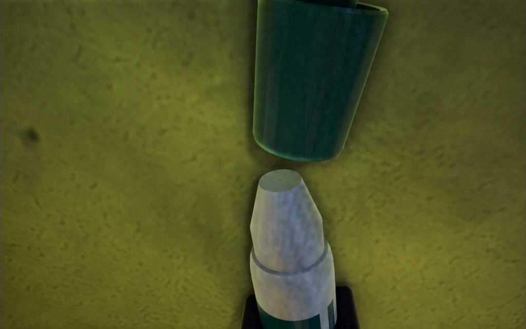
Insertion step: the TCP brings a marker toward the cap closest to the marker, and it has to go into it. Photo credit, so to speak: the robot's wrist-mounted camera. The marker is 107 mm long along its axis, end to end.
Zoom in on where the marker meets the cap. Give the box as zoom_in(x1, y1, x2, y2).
zoom_in(140, 49, 420, 329)
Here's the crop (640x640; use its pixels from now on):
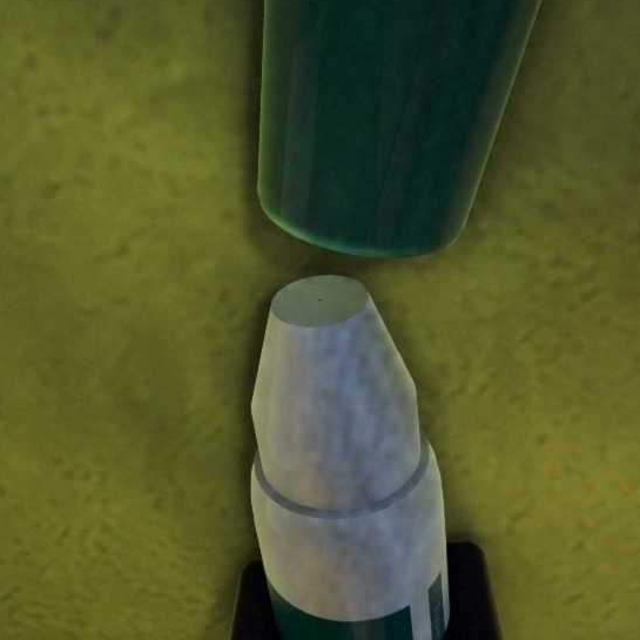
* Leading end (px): (319, 299)
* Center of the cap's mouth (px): (359, 209)
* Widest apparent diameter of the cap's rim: 190 px
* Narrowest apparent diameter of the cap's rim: 78 px
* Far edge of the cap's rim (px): (364, 174)
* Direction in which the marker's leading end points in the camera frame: [-0.14, -0.87, -0.48]
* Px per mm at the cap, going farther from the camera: 5.3
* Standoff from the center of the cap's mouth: 8.2 mm
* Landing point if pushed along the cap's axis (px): (334, 209)
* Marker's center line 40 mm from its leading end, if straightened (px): (265, 625)
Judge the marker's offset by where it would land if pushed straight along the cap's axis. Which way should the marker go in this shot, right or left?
It should go right.
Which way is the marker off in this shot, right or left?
It's off to the left.
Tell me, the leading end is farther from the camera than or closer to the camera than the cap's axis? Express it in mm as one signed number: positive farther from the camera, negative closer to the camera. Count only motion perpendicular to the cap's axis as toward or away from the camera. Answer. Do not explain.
-0.8
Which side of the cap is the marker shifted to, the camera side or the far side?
The camera side, 0.8 mm.
